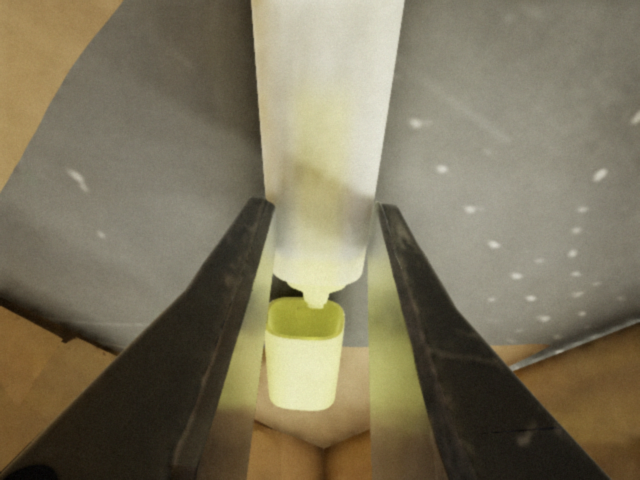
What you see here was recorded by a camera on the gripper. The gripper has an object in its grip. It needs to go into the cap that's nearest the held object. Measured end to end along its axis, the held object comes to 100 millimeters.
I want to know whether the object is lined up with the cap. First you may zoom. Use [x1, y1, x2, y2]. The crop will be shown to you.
[250, 220, 430, 400]
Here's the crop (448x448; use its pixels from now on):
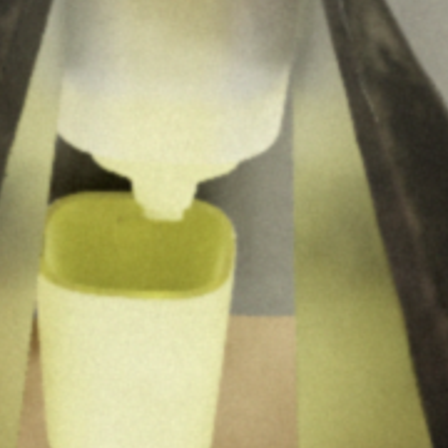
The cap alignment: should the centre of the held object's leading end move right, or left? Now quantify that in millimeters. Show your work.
Leading end at (163, 215), cap at (135, 243)
Gap along the axis ≈ 2.3 mm
Pushed straight in, it lands at (162, 228)
Its miss has a component of 26.8 px right
Scale that way ≈ 8.41 px/mm
Offset = 26.8 / 8.41 = 3.2 mm
=> left, 3.2 mm
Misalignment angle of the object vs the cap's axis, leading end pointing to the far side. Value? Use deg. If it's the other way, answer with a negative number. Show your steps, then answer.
If it were straight, the object would be seen about 39° from end-on
It's seen about 31° from end-on
Its tail end leans 39 - 31 = 8° to the near side, so its leading end points to the far side
=> +8
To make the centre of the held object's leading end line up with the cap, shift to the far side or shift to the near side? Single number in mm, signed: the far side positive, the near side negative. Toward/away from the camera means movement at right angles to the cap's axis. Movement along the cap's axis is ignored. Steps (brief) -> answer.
Leading end at (163, 215), cap at (135, 243)
Gap along the axis ≈ 2.3 mm
Pushed straight in, it lands at (162, 228)
Its miss has a component of 16.3 px to the far side
Scale that way ≈ 6.67 px/mm
Offset = 16.3 / 6.67 = 2.4 mm
=> -2.4
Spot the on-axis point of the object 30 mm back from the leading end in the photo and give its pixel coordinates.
(169, 58)
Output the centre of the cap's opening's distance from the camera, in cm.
14.8 cm
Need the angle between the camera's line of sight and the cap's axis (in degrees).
38 deg
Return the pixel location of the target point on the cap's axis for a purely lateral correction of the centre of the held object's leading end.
(135, 230)
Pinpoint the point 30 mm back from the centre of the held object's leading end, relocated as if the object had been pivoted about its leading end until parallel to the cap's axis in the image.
(172, 27)
